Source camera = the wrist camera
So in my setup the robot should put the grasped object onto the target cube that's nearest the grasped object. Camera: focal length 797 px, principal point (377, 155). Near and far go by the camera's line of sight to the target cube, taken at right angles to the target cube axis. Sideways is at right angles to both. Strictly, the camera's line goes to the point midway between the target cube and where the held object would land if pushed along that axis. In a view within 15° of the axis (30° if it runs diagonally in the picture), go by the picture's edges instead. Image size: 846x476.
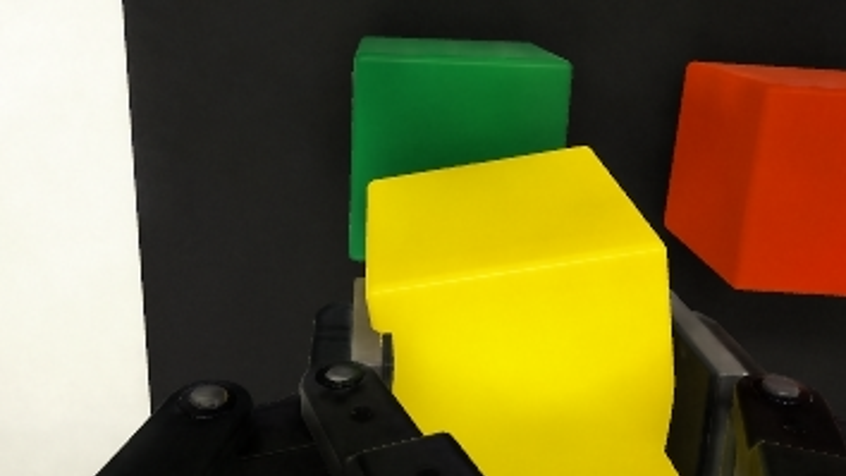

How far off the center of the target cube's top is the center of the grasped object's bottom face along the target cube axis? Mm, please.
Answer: Can't tell exactly when looking along the axis: roughly 0 to 20 mm. A look from the side would settle it.
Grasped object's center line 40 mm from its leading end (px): (522, 361)
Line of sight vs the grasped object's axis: 28.4°
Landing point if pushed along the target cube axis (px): (488, 251)
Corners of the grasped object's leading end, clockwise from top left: (366, 179), (589, 141), (607, 336), (403, 367)
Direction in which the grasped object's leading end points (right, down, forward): [-0.01, -0.34, 0.94]

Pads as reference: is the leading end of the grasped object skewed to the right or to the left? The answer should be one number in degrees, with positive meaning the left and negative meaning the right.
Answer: 0.2

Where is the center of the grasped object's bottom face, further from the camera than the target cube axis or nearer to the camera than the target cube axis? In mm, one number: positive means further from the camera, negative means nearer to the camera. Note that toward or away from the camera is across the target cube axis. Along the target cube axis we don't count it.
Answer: 22.4

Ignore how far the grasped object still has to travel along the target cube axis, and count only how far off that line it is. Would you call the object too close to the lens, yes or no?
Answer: No

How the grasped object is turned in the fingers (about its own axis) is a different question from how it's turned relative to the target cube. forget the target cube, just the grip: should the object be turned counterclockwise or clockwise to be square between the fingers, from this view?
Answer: clockwise

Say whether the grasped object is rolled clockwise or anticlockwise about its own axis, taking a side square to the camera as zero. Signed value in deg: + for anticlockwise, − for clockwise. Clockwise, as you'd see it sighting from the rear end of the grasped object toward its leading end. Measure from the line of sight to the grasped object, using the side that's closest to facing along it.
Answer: -7.8
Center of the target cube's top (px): (458, 165)
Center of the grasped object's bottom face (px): (491, 260)

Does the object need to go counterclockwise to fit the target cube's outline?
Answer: No

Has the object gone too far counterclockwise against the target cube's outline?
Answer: Yes

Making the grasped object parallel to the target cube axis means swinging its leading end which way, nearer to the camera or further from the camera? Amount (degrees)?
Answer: Further, 6.3°
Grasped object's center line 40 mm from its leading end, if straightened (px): (521, 339)
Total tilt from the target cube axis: 6.6°
